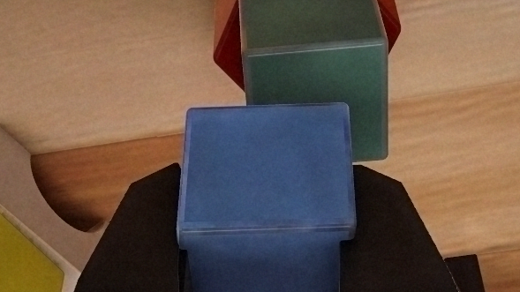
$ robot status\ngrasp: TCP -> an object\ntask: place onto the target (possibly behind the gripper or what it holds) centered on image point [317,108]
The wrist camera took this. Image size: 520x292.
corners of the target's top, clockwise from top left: (241, 50), (390, 40), (387, 163), (250, 171)
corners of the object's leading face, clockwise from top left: (185, 104), (348, 98), (337, 205), (191, 209)
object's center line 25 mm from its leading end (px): (273, 262)
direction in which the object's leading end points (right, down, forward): [0.00, -0.73, 0.68]
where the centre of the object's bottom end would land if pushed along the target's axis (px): (261, 101)
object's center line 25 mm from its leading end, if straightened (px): (271, 242)
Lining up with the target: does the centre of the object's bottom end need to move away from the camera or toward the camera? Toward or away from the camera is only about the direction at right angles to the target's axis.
away
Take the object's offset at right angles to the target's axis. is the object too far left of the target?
yes
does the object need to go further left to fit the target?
no
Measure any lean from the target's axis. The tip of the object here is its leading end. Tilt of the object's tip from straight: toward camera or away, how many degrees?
Toward, 12°
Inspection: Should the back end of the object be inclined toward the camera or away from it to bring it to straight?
The back end should be inclined 12° toward the camera.
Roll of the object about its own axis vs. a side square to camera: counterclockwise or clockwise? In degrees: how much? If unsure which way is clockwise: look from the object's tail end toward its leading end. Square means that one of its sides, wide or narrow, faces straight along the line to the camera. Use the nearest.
clockwise, 4 deg
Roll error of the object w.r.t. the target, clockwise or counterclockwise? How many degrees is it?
clockwise, 3 deg
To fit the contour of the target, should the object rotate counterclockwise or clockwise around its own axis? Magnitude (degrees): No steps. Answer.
counterclockwise, 3 deg
